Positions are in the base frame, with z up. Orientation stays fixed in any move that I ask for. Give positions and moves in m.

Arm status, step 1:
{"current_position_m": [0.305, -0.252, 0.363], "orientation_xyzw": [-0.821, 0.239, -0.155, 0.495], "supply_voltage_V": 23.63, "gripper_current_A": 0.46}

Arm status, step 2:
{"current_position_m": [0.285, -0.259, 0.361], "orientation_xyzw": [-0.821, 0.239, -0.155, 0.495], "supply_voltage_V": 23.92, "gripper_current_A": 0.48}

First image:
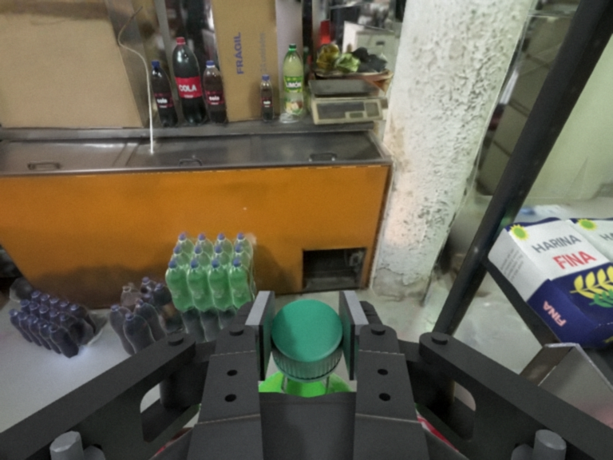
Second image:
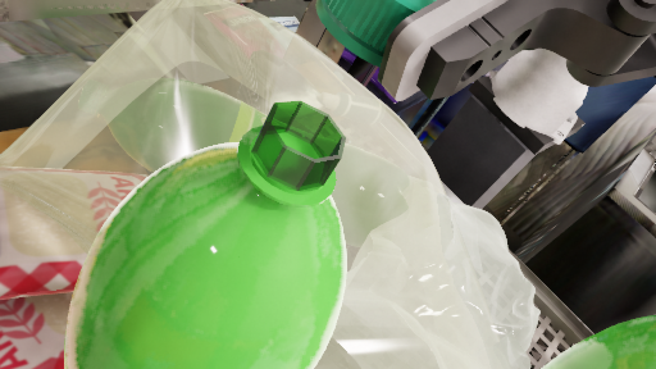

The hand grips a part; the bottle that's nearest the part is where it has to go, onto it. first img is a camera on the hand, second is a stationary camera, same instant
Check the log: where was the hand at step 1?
[0.305, -0.252, 0.363]
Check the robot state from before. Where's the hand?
[0.285, -0.259, 0.361]
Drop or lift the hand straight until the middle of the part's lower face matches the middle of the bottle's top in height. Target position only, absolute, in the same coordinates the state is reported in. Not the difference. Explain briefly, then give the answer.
Now at [0.285, -0.259, 0.361]
Move by [0.000, 0.000, -0.035]
x: 0.285 + 0.000 = 0.285
y: -0.259 + 0.000 = -0.259
z: 0.361 - 0.035 = 0.326
So: [0.285, -0.259, 0.326]
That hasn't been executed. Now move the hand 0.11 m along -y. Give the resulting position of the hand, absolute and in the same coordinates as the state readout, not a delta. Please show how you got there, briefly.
Now at [0.285, -0.259, 0.361]
Move by [0.000, -0.110, 0.000]
x: 0.285 + 0.000 = 0.285
y: -0.259 - 0.110 = -0.369
z: 0.361 + 0.000 = 0.361
So: [0.285, -0.369, 0.361]
